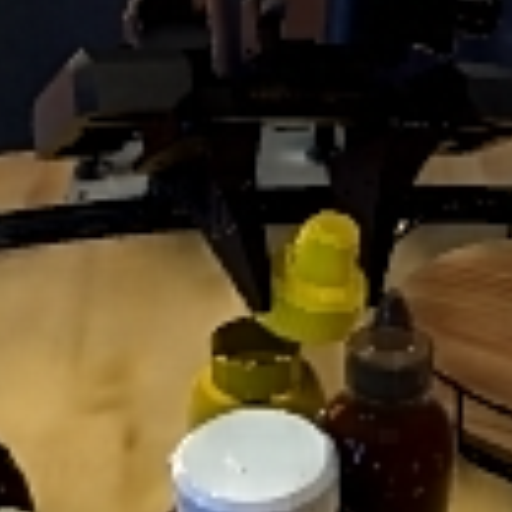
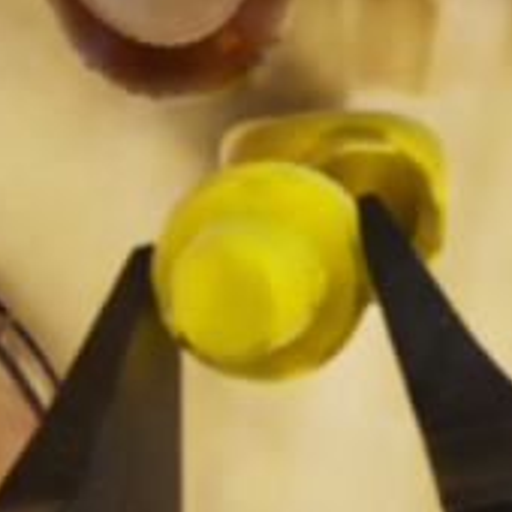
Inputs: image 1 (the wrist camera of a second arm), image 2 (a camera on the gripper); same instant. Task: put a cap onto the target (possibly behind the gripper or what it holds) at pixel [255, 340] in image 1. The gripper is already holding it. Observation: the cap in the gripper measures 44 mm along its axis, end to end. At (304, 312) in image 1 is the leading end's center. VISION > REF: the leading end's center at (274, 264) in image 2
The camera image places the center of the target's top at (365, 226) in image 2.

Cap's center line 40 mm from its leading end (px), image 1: (333, 231)
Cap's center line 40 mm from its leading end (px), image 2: (229, 298)
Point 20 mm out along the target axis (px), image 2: (384, 246)
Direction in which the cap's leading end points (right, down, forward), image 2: [0.12, -0.16, 0.98]
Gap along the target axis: 7 mm
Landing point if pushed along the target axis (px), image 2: (272, 256)
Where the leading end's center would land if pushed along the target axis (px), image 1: (304, 325)
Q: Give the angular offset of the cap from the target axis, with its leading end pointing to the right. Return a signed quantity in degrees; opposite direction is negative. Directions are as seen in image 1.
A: -15
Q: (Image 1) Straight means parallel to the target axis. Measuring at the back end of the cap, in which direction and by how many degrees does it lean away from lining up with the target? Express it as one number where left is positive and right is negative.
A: -15°
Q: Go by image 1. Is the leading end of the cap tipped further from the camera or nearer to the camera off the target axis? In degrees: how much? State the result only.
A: Further, 4°
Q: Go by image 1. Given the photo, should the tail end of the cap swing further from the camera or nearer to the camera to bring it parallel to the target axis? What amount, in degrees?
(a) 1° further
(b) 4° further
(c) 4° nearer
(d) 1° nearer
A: b
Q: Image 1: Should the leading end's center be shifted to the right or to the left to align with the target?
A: Left
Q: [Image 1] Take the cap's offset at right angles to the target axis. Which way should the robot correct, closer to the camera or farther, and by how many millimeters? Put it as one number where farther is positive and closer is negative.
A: -9 mm
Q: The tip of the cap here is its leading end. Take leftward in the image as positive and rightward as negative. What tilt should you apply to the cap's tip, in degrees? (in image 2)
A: 14°
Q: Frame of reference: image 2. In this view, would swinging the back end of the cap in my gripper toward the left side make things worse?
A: Yes
